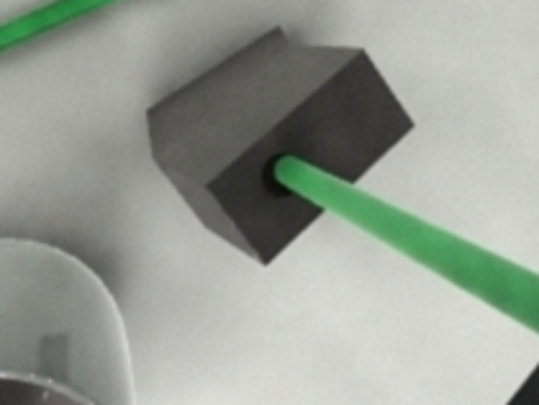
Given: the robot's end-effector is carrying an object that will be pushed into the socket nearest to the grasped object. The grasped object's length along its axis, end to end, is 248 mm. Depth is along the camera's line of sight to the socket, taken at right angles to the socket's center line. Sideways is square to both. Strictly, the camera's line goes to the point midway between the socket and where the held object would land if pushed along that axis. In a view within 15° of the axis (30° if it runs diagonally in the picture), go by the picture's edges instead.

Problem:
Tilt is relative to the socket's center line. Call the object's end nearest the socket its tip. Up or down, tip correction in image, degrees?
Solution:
Down 2°
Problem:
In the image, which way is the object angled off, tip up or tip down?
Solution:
Tip up
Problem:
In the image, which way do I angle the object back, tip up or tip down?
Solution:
Tip down
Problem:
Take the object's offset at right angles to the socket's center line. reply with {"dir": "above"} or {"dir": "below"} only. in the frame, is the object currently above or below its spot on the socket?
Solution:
{"dir": "above"}
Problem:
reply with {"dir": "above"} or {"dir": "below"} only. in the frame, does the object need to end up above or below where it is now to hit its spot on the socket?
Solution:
{"dir": "below"}
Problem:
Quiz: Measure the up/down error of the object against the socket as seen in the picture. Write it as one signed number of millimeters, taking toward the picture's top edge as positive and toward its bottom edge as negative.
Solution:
+2 mm
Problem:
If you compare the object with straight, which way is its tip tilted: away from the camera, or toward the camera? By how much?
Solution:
Away from the camera, 6 degrees
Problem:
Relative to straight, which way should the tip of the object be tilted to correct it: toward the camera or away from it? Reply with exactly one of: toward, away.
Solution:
toward
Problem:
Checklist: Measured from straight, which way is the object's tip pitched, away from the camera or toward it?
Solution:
The tip is pitched 6° away from the camera.
